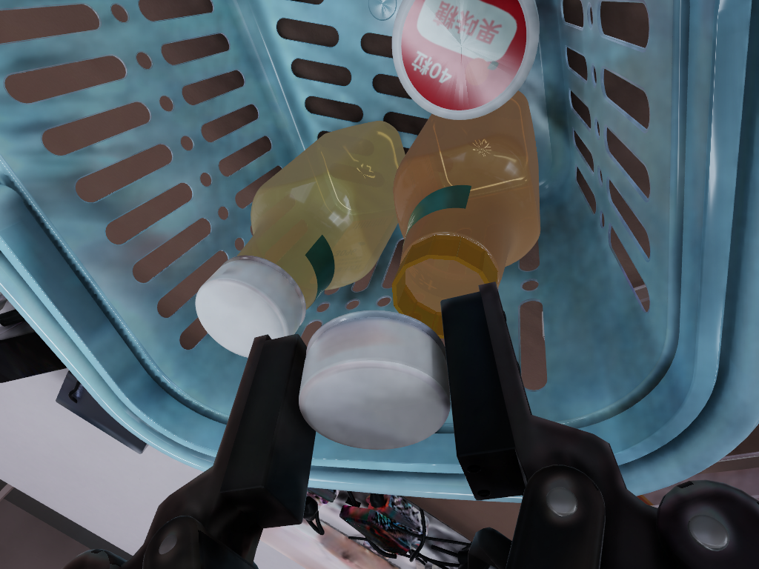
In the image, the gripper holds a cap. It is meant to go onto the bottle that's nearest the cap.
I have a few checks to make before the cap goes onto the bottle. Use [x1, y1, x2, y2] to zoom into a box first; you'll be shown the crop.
[210, 160, 540, 490]
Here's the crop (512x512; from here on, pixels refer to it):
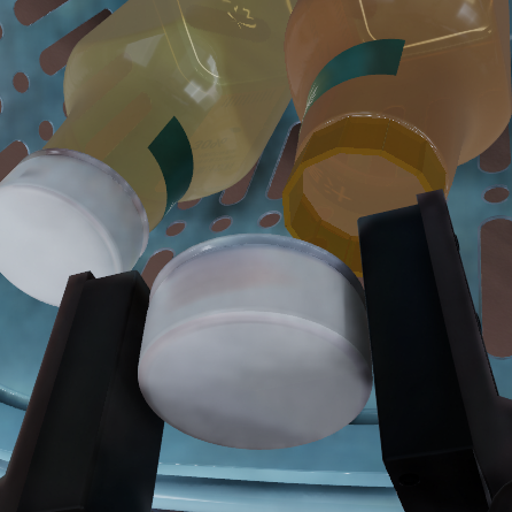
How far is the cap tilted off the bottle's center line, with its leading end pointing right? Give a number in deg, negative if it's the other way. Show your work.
Leading end at x=258, y=309
10 mm back along its center line: x=256, y=355
If it were straight, that would be at x=242, y=350
The difference has a component of 14.8 px right
At about 5.91 px/mm, that's 14.8 / 5.91 = 2.5 mm
Its rear end leans asin(2.5 / 10) = 14° that way, so its leading end points left
So: -14
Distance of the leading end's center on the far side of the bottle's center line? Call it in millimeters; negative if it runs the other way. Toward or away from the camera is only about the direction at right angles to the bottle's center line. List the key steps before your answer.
Leading end at x=258, y=309, bottle at x=359, y=217
Gap along the axis ≈ 27.0 mm
Pushed straight on, it lands at x=292, y=222
Its miss has a component of 26.0 px away from the camera
Scale that way ≈ 3.81 px/mm
Offset = 26.0 / 3.81 = 6.8 mm
So: 6.8
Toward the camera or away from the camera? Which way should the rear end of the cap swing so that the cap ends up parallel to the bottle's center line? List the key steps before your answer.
If it were straight, the cap would be seen about 47° from end-on
It's seen about 50° from end-on
Its rear end leans 50 - 47 = 3° away from the camera, so its leading end points toward the camera
So: Toward
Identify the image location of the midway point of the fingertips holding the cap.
x=261, y=263
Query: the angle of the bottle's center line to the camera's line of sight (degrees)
37 deg
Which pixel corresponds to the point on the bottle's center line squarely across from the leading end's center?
x=335, y=307
